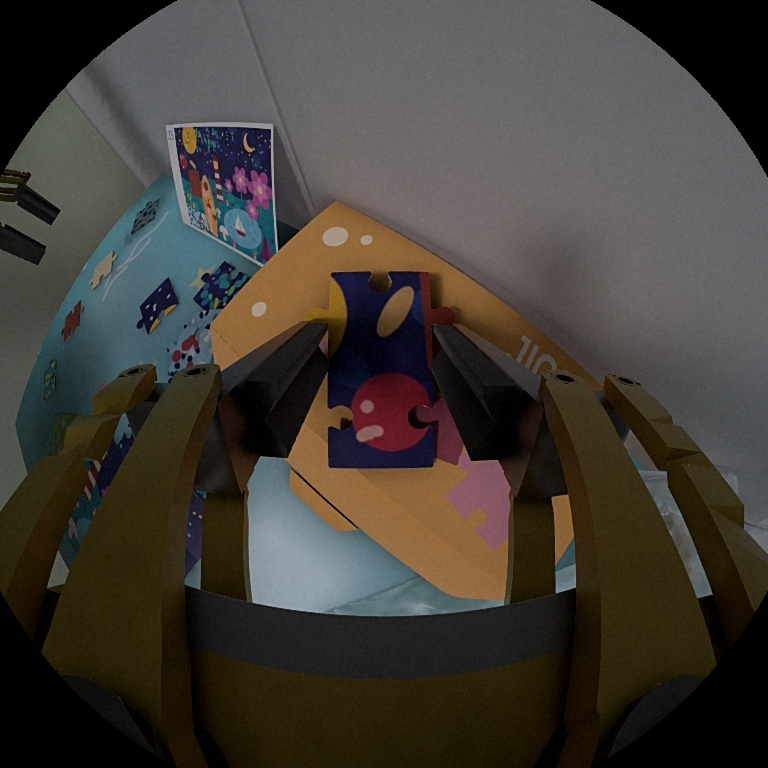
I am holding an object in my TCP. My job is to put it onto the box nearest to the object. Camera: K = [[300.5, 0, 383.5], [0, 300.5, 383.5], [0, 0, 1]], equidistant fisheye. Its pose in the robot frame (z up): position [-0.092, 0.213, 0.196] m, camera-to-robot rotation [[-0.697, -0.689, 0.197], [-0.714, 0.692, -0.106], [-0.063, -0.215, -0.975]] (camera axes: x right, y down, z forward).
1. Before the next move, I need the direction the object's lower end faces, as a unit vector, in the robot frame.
[0.15, -0.05, -0.99]
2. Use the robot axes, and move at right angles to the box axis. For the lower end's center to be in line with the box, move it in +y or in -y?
-y
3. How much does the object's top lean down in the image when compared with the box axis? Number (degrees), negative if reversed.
8
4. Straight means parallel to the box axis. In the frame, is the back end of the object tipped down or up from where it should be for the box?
down
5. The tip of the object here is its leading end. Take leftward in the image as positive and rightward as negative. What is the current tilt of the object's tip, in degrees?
4°
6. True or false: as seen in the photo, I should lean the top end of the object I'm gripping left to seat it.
True
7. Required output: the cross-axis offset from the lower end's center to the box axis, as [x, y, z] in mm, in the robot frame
[-16.2, -14.6, 0.0]
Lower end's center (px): (380, 366)
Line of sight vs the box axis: 15°
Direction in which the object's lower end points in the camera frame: [-0.01, 0.07, 1.00]
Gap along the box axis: 9.6 mm
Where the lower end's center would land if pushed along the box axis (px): (381, 371)
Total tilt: 9°
